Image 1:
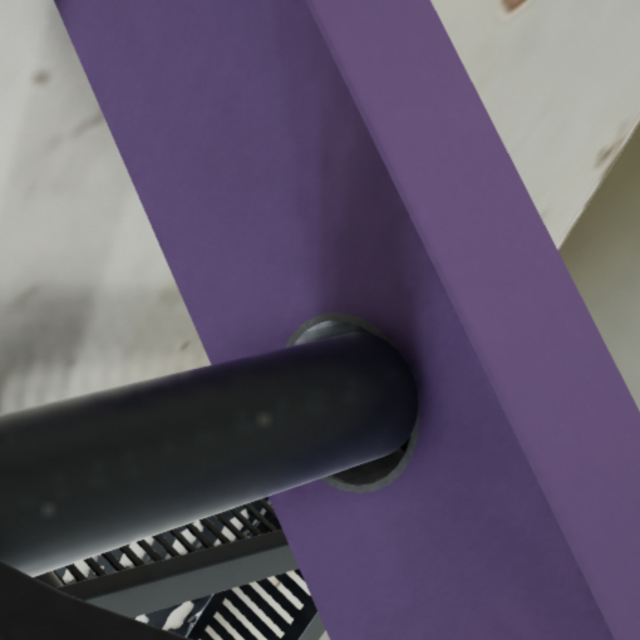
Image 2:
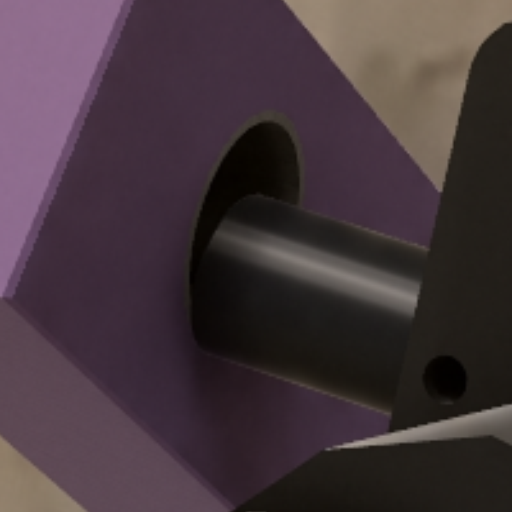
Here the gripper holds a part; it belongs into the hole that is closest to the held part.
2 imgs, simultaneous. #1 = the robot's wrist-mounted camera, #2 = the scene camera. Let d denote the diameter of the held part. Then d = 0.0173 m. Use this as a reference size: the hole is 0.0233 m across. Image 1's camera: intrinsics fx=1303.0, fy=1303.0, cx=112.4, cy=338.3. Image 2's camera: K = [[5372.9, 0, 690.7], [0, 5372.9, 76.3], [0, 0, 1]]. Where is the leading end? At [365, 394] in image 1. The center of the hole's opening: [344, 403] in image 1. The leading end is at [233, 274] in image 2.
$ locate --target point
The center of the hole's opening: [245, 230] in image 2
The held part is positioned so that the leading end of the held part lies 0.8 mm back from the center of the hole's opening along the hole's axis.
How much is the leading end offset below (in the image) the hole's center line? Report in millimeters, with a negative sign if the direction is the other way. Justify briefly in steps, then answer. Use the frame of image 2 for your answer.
Leading end at [233, 274], hole at [245, 230]
Gap along the axis ≈ 0.8 mm
Pushed straight in, it lands at [226, 272]
Its miss has a component of 44.9 px down in the image
Scale that way ≈ 9.7 px/mm
Offset = 44.9 / 9.7 = 4.6 mm
=> 4.6

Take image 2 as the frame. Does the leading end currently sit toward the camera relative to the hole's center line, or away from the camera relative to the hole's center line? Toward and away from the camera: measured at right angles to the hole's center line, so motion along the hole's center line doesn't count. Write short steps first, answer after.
Image 2: leading end at [233, 274], hole at [245, 230]
Image 1: leading end at [365, 394], hole at [344, 403]
Let g be the gap along the axis, d the offset away from image 2's camera, and s the offset downward in image 2
s ≈ 4.6 mm
In image 2 it looks 0.0 mm out along the axis: 0.91 g + 0.42 d = 0.0
In image 1 it looks -0.3 mm across the axis (down is positive): -0.91 d - 0.41 s = -0.3
Solving: g = 0.8 mm, d = -1.7 mm
=> Toward

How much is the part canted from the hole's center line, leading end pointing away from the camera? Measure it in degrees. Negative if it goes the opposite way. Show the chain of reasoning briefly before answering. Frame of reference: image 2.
If it were straight, the part would be seen about 65° from end-on
It's seen about 64° from end-on
Its back end leans 65 - 64 = 1° toward the camera, so its leading end points away from the camera
=> 1

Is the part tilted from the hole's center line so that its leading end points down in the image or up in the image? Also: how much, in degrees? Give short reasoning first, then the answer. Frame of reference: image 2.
Leading end at [233, 274]
10 mm back along its center line: [317, 301]
If it were straight, that would be at [319, 297]
The difference has a component of 4.6 px down in the image
At about 9.79 px/mm, that's 4.6 / 9.79 = 0.5 mm
Its back end leans asin(0.5 / 10) = 3° that way, so its leading end points up in the image
=> 3 deg up
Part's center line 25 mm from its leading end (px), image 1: [243, 429]
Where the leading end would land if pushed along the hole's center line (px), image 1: [369, 393]

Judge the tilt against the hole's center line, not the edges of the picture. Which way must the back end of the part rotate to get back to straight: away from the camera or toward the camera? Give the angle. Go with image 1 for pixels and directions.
Away from the camera, 3°
